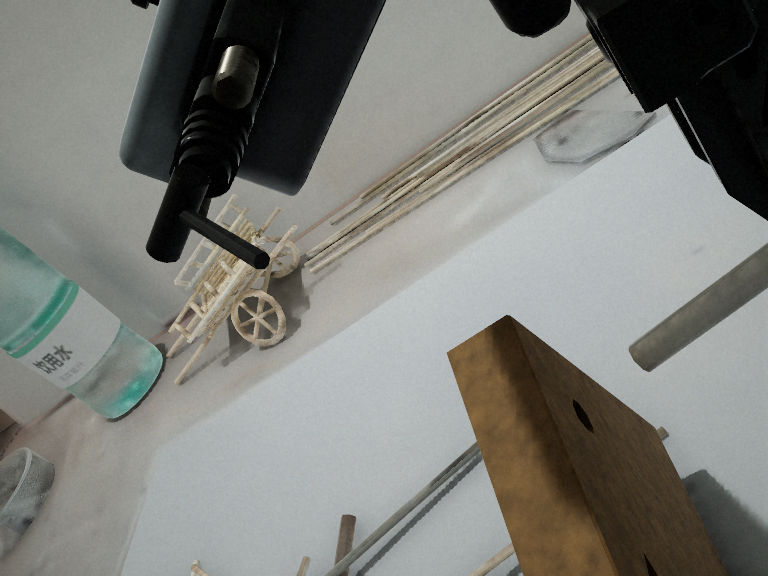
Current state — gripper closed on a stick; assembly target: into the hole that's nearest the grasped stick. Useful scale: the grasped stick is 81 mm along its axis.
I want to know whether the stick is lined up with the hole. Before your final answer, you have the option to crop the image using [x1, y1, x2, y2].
[478, 210, 768, 500]
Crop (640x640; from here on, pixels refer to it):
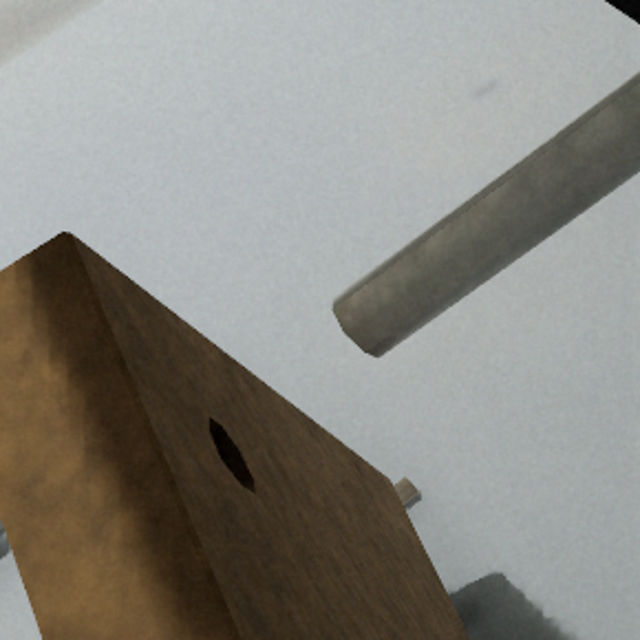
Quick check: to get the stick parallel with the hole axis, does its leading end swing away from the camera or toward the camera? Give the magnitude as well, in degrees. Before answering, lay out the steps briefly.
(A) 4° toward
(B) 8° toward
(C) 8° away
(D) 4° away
If it were straight, the stick would be seen about 81° from end-on
It's seen about 73° from end-on
Its rear end leans 81 - 73 = 8° toward the camera, so its leading end points away from the camera
Final answer: B
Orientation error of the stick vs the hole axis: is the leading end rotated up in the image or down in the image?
down
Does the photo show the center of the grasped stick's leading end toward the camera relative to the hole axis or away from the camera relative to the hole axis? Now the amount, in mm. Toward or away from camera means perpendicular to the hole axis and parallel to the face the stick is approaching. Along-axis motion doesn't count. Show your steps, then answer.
Leading end at [354, 328], hole at [231, 455]
Gap along the axis ≈ 17.5 mm
Pushed straight in, it lands at [203, 415]
Its miss has a component of 3.4 px toward the camera
Scale that way ≈ 2.41 px/mm
Offset = 3.4 / 2.41 = 1.4 mm
Final answer: 1.4 mm toward
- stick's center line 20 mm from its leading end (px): [522, 205]
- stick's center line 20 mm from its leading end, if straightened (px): [541, 222]
